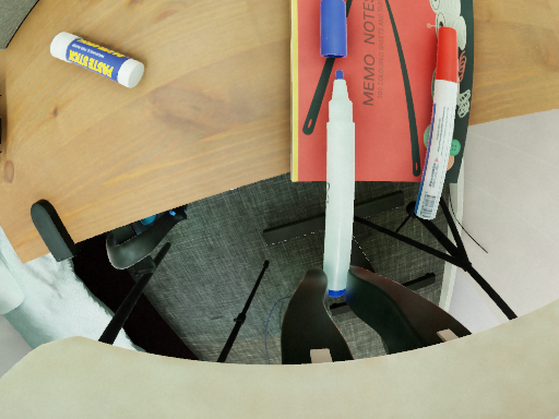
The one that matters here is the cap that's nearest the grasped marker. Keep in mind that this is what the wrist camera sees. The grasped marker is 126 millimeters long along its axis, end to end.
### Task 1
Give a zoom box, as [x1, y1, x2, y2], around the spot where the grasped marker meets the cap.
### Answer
[300, 20, 410, 130]
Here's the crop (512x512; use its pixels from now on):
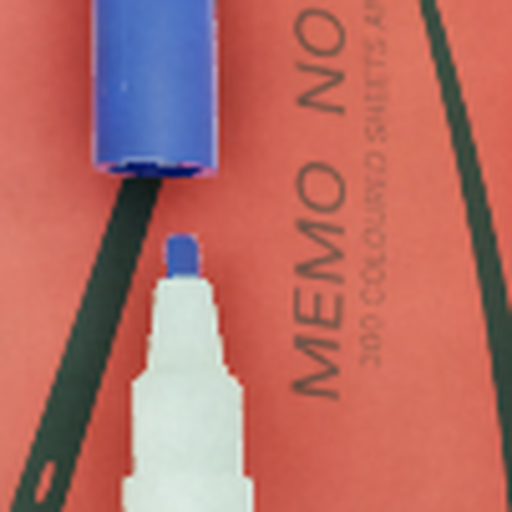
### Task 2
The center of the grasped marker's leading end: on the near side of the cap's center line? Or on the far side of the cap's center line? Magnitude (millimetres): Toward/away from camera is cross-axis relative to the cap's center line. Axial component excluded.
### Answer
Can't tell exactly from this view: somewhere between 22 mm to the near side and 3 mm to the near side. A closer look or another angle would help.
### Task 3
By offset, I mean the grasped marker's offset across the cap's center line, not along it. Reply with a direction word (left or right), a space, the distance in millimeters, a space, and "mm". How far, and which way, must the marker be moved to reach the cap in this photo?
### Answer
left 3 mm
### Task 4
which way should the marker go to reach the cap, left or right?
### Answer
left
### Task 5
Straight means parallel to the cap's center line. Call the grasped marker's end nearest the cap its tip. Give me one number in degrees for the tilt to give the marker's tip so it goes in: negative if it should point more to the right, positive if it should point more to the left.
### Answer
-3°
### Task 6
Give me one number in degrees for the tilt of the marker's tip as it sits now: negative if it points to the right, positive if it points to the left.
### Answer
+3°
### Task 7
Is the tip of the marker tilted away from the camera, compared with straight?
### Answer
Yes
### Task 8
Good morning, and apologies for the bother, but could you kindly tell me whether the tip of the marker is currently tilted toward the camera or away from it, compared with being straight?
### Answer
Away
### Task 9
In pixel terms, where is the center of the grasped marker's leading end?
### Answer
(181, 236)
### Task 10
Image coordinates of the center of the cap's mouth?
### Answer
(155, 169)
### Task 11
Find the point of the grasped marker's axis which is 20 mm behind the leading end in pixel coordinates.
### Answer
(187, 401)
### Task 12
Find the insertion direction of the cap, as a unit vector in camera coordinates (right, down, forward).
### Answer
[-0.01, -0.90, -0.44]
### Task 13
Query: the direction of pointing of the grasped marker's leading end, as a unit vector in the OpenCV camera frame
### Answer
[-0.01, -0.98, -0.20]
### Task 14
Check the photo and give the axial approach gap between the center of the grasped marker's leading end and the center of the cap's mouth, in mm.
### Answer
9
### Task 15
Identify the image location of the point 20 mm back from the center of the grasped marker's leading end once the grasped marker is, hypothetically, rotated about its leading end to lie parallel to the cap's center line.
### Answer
(178, 404)
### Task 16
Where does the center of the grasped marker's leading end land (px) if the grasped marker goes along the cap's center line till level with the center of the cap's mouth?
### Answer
(181, 160)
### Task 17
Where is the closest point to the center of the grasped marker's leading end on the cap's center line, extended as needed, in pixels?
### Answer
(155, 241)
